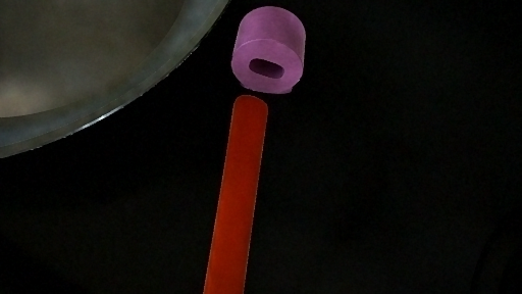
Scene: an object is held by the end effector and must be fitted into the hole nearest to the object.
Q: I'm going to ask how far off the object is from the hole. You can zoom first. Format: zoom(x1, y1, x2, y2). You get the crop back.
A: zoom(180, 30, 380, 230)
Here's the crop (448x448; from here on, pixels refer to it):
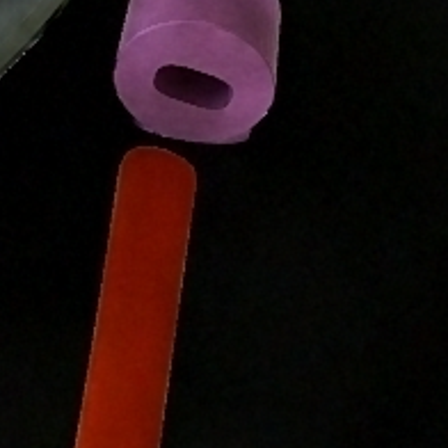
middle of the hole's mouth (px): [193, 87]
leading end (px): [160, 154]
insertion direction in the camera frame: [0.12, -0.84, 0.54]
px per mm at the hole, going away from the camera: 3.4
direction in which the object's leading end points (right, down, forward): [0.10, -0.85, 0.52]
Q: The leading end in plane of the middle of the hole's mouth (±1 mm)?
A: no
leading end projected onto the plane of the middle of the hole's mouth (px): [169, 106]
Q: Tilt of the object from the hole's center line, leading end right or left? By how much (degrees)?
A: left, 1.0°
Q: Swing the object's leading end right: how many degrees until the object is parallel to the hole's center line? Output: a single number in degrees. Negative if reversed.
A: 1.0
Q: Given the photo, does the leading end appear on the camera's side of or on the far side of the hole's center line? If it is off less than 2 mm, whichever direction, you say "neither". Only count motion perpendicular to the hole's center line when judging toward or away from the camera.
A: far side
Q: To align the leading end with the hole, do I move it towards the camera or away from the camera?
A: towards
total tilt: 1.3°
